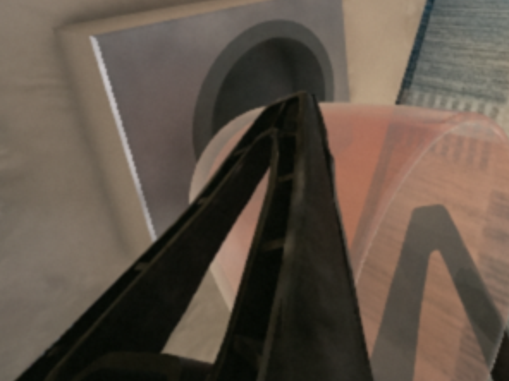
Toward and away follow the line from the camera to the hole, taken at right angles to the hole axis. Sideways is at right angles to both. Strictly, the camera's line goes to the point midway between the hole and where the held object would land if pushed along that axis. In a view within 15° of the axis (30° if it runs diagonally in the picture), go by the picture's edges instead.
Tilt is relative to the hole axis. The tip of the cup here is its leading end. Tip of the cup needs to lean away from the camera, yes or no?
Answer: No
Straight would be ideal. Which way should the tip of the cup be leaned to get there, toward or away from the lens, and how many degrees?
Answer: Toward the lens, 12°
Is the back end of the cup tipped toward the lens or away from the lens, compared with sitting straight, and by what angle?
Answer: Toward the lens, 12°
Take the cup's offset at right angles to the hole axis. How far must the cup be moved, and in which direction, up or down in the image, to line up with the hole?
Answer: 29.9 mm up
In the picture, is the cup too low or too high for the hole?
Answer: It's too low in the picture.
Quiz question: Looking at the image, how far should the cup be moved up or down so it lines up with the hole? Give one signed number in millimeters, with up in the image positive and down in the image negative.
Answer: +29.9 mm
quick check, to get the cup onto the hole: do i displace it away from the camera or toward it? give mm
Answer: away from the camera, 9.1 mm
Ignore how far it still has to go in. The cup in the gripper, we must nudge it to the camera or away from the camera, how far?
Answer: Away from the camera, 9.1 mm.
